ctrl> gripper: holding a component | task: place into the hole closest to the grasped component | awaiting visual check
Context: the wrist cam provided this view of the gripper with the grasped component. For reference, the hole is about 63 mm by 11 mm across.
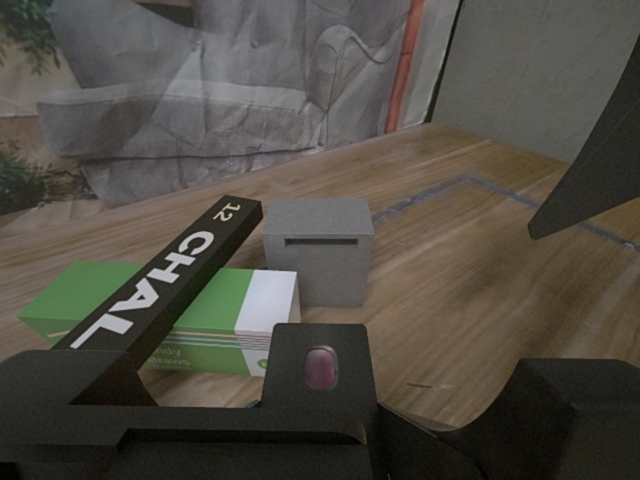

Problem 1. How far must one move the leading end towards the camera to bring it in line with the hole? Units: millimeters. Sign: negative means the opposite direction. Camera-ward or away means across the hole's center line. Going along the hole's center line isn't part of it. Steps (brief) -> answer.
Leading end at (319, 327), hole at (321, 243)
Gap along the axis ≈ 74.5 mm
Pushed straight in, it lands at (320, 251)
Its miss has a component of 8.0 px farther from the camera
Scale that way ≈ 0.86 px/mm
Offset = 8.0 / 0.86 = 9.3 mm
So: 9.3
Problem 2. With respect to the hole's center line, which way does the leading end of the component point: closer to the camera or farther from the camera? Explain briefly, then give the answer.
If it were straight, the component would be seen about 58° from end-on
It's seen about 55° from end-on
Its tail end leans 58 - 55 = 3° closer to the camera, so its leading end points farther from the camera
So: Farther
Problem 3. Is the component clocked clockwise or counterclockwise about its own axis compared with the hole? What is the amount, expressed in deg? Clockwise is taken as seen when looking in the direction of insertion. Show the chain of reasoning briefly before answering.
Across its leading end, its midline runs from (275, 326) to (363, 327)
Matched to the hole, that would run from (275, 326) to (364, 327)
So it's rolled about 1° clockwise
So: Clockwise, 1 deg
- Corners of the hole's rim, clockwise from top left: (284, 238), (358, 238), (357, 248), (285, 248)
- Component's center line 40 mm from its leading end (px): (319, 389)
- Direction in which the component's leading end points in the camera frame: [0.01, -0.60, 0.80]
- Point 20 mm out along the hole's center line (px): (321, 259)
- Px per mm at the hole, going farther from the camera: 0.9
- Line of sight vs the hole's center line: 41 deg
